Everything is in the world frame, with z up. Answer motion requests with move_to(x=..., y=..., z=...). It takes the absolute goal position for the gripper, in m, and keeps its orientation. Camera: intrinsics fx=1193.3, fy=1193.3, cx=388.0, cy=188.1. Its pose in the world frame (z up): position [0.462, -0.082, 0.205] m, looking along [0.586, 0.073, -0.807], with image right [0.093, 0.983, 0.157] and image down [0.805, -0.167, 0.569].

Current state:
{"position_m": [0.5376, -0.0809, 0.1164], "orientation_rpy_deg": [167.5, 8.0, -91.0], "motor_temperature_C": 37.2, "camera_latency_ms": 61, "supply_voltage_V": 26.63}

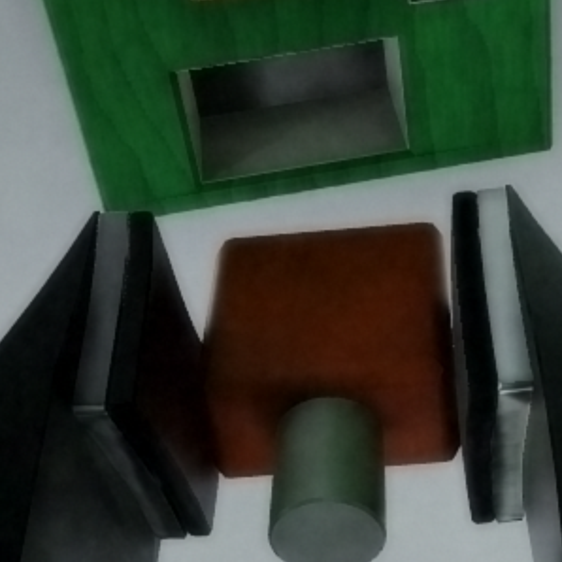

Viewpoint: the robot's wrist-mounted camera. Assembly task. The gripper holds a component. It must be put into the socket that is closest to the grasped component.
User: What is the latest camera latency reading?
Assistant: 61 ms

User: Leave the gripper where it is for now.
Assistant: move_to(x=0.5376, y=-0.0809, z=0.1164)
